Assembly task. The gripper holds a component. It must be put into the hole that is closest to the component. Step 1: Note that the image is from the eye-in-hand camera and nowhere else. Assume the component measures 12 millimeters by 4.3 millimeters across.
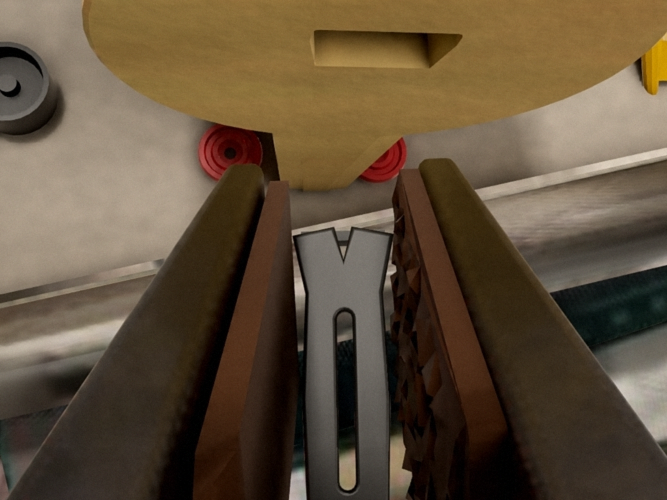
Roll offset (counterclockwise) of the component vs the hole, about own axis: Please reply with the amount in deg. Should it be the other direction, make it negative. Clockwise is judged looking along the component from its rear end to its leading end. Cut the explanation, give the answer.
9
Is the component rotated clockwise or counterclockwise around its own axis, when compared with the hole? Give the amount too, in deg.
9° counterclockwise
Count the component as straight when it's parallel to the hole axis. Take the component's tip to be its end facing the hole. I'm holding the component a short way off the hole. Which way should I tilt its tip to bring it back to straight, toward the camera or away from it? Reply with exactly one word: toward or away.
toward
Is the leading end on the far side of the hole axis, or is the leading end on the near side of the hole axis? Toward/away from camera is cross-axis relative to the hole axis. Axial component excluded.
far side
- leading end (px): (342, 230)
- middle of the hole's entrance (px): (380, 50)
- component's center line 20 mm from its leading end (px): (346, 399)
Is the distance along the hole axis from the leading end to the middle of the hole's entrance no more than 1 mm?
no
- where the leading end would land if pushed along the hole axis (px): (336, 60)
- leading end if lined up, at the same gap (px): (389, 224)
